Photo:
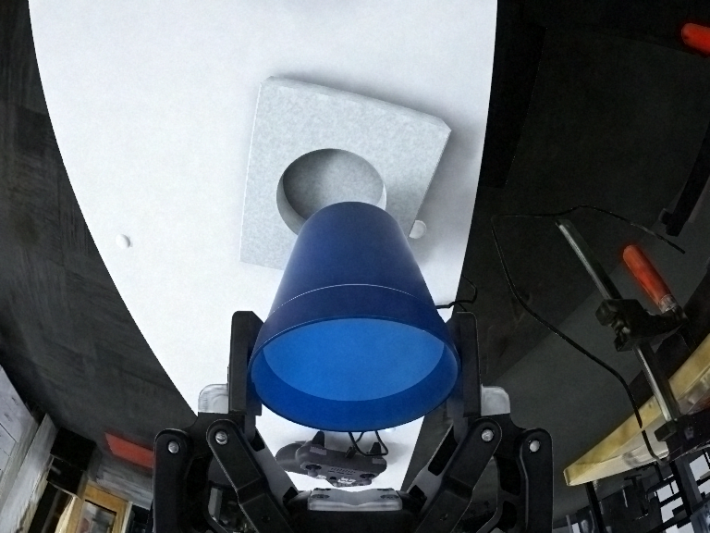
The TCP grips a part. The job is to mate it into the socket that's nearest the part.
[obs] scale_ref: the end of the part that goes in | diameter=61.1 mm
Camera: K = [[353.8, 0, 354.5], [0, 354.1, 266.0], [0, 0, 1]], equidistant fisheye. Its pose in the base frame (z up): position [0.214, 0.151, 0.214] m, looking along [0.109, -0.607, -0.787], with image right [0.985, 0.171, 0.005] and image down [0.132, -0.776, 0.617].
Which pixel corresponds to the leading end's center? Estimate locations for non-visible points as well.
(351, 247)
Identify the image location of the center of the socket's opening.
(330, 200)
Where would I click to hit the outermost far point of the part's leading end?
(348, 287)
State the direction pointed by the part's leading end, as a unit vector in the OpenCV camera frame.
[-0.02, -0.63, 0.78]
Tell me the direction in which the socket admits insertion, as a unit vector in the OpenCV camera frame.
[0.00, -0.62, 0.79]
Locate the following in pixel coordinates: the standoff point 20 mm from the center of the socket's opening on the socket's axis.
(328, 218)
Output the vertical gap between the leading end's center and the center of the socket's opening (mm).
24 mm
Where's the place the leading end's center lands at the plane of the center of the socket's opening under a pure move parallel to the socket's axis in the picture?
(351, 223)
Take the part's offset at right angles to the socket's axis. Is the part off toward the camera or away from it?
away
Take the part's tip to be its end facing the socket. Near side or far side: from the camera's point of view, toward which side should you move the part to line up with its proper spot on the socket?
Near side
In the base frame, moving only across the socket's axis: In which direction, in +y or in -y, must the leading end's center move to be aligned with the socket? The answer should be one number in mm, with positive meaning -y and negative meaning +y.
-13
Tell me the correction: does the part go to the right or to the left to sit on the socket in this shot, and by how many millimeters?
To the left, 12 millimeters
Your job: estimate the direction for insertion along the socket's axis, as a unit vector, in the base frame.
[0.00, 0.00, -1.00]
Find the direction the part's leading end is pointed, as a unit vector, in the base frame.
[-0.02, 0.01, -1.00]
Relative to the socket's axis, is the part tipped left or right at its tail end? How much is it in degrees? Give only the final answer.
Right, 1°
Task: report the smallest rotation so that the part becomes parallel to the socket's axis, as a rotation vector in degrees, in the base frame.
[0, -1, 0]
